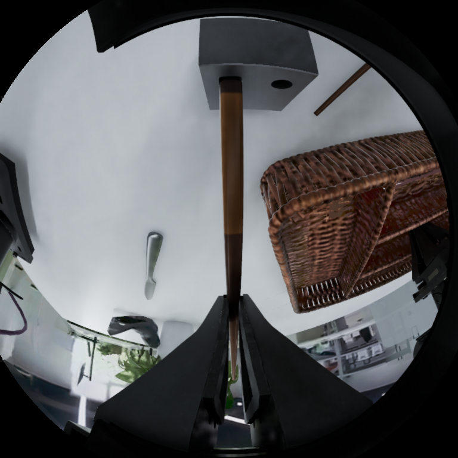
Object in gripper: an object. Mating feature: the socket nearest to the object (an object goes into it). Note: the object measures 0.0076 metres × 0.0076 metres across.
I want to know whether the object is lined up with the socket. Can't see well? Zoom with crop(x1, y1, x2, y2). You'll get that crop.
crop(180, 40, 280, 140)
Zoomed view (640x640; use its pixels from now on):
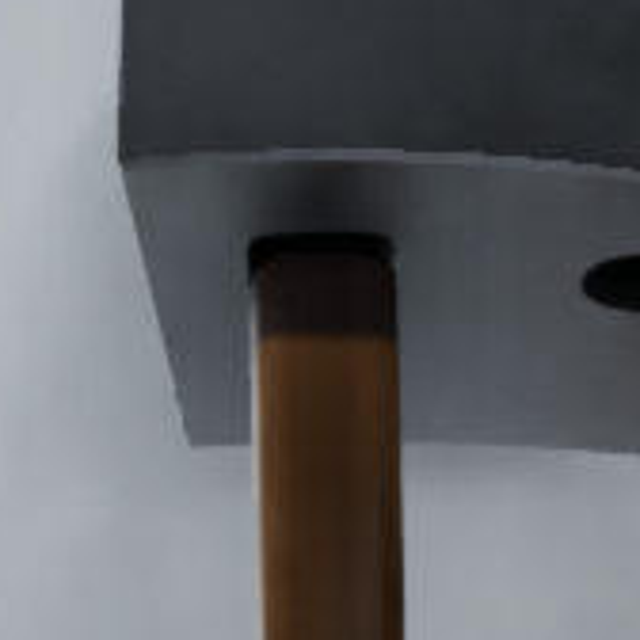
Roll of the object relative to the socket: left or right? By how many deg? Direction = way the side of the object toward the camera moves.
4.6 deg right
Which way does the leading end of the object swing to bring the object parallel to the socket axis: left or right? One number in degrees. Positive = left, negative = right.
0.8
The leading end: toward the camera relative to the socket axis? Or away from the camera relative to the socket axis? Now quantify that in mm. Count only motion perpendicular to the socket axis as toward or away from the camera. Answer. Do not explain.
2 mm toward
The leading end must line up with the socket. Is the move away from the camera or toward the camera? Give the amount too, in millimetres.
2 mm away
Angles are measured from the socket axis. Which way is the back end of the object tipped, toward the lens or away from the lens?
Away from the lens
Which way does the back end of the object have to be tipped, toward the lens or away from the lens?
Toward the lens
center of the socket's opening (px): (320, 265)
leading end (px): (321, 273)
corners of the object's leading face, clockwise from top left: (256, 248), (402, 252), (378, 298), (247, 295)
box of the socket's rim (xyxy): [245, 233, 399, 297]
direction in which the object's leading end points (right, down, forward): [-0.02, -0.91, -0.41]
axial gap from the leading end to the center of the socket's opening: 2 mm
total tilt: 6.5 deg
